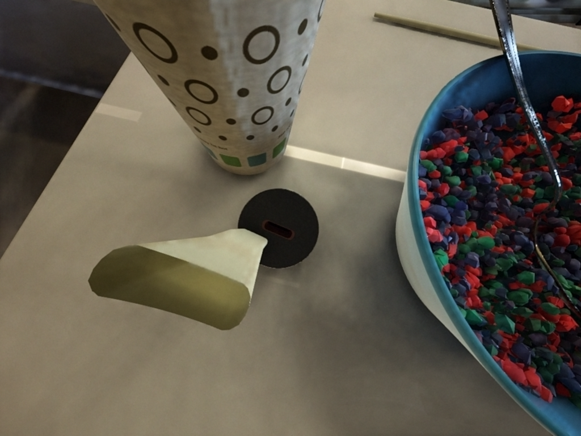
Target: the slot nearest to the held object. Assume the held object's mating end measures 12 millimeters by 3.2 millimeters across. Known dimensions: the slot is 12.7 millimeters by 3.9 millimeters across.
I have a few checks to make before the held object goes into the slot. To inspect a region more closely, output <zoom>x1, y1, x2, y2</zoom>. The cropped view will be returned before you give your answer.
<zoom>210, 220, 310, 320</zoom>
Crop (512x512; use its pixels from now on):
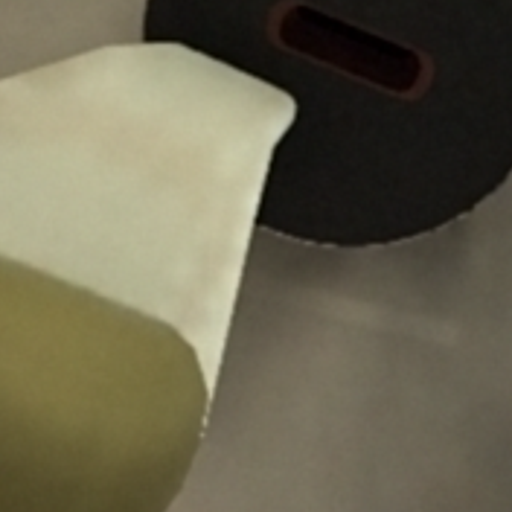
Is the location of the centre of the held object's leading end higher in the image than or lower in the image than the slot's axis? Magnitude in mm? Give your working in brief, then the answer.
Leading end at (227, 86), slot at (350, 49)
Gap along the axis ≈ 5.1 mm
Pushed straight in, it lands at (237, 73)
Its miss has a component of 24.1 px down in the image
Scale that way ≈ 11.41 px/mm
Offset = 24.1 / 11.41 = 2.1 mm
Answer: 2.1 mm lower
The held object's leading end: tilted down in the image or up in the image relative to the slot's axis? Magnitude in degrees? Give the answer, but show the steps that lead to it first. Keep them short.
Leading end at (227, 86)
50 mm back along its center line: (85, 120)
If it were straight, that would be at (12, 382)
The difference has a component of 251.5 px up in the image
At about 25.29 px/mm, that's 251.5 / 25.29 = 9.9 mm
Its back end leans asin(9.9 / 50) = 11° that way, so its leading end points down in the image
Answer: 11° down
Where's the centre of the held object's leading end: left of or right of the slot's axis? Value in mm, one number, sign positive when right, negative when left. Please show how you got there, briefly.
Leading end at (227, 86), slot at (350, 49)
Gap along the axis ≈ 5.1 mm
Pushed straight in, it lands at (237, 73)
Its miss has a component of 113.6 px left
Scale that way ≈ 11.63 px/mm
Offset = 113.6 / 11.63 = 9.8 mm
Answer: -9.8
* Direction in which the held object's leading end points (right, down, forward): [-0.06, 0.06, 1.00]
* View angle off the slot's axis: 12°
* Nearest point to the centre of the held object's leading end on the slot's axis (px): (346, 61)
